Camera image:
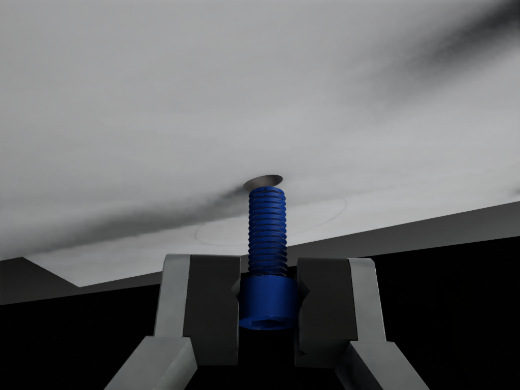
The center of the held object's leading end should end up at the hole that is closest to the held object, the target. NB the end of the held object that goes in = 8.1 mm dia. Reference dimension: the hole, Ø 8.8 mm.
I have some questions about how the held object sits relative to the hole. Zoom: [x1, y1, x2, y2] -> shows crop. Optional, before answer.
[140, 110, 370, 340]
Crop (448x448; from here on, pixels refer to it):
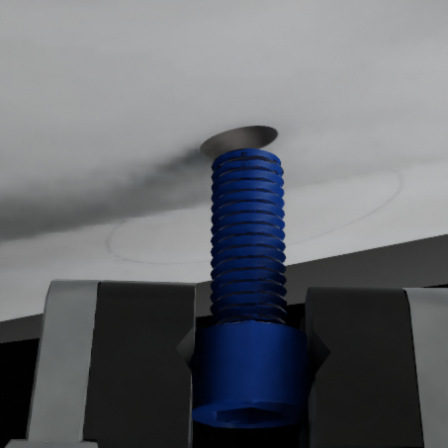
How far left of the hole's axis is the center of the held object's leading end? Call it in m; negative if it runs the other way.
-0.0004
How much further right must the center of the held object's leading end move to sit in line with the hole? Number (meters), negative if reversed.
-0.0004
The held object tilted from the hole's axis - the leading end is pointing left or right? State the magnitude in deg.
Right, 11°
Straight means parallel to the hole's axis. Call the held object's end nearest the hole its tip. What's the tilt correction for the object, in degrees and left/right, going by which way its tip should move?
11° left
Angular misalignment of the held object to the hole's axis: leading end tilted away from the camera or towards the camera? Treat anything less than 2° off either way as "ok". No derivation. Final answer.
Away
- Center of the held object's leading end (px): (247, 165)
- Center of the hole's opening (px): (238, 143)
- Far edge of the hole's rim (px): (241, 155)
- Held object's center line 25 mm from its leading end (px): (249, 383)
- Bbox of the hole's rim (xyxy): [200, 127, 276, 157]
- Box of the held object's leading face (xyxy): [211, 148, 283, 180]
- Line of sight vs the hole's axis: 70°
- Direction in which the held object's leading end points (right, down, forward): [0.00, -0.89, 0.45]
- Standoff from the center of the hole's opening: 0.0029 m
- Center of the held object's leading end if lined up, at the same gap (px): (244, 166)
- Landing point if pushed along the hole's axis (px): (242, 141)
